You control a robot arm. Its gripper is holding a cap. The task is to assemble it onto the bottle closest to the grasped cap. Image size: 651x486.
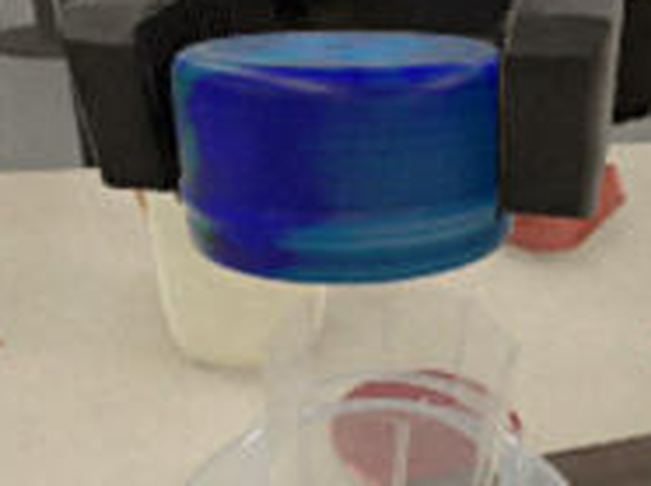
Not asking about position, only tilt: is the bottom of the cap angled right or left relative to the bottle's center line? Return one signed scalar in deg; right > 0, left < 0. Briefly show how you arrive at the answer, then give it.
Bottom at [354, 227]
10 mm back along its center line: [349, 125]
If it were straight, that would be at [357, 130]
The difference has a component of 8.0 px left
At about 10.81 px/mm, that's 8.0 / 10.81 = 0.7 mm
Its top leans asin(0.7 / 10) = 4° that way, so its bottom points right
Answer: 4
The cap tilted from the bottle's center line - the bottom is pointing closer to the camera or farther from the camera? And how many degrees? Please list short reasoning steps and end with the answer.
Bottom at [354, 227]
10 mm back along its center line: [349, 125]
If it were straight, that would be at [357, 130]
The difference has a component of 5.1 px farther from the camera
At about 3.72 px/mm, that's 5.1 / 3.72 = 1.4 mm
Its top leans asin(1.4 / 10) = 8° that way, so its bottom points closer to the camera
Answer: Closer, 8 degrees
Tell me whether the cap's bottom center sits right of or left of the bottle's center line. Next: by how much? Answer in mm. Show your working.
Bottom at [354, 227], bottle at [394, 344]
Gap along the axis ≈ 10.6 mm
Pushed straight on, it lands at [351, 317]
Its miss has a component of 43.9 px left
Scale that way ≈ 9.68 px/mm
Offset = 43.9 / 9.68 = 4.5 mm
Answer: Left, 4.5 mm
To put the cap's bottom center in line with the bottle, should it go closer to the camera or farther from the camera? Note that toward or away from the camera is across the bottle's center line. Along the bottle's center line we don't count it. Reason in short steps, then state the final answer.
Bottom at [354, 227], bottle at [394, 344]
Gap along the axis ≈ 10.6 mm
Pushed straight on, it lands at [351, 317]
Its miss has a component of 25.2 px farther from the camera
Scale that way ≈ 5.3 px/mm
Offset = 25.2 / 5.3 = 4.8 mm
Answer: Closer
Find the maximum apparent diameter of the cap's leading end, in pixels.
324 px
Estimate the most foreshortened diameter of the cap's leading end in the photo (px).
103 px
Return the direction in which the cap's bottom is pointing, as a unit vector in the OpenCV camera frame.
[-0.01, 0.91, 0.42]
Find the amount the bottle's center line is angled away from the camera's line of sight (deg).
56 degrees
